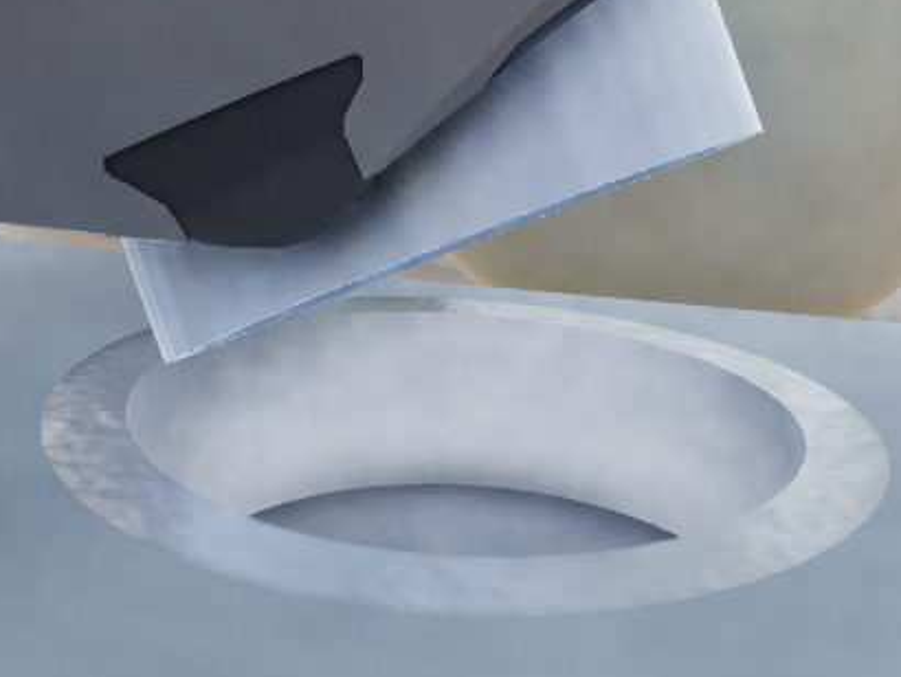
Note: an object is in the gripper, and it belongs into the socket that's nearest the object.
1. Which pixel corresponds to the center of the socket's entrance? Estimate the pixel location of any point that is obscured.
[467, 398]

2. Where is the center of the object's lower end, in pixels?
[463, 243]

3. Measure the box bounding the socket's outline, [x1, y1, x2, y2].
[126, 311, 806, 556]

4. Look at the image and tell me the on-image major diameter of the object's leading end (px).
640 px

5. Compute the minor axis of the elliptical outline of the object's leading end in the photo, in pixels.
12 px

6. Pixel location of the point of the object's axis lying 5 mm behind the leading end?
[433, 162]

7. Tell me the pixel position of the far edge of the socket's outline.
[470, 314]

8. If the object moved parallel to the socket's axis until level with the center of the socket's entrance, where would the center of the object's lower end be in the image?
[453, 398]

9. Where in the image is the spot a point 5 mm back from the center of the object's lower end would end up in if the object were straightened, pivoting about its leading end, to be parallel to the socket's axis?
[470, 156]

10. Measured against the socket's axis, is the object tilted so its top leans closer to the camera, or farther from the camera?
Farther

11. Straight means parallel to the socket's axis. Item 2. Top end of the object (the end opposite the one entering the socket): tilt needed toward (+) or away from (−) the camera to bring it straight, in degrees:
11°
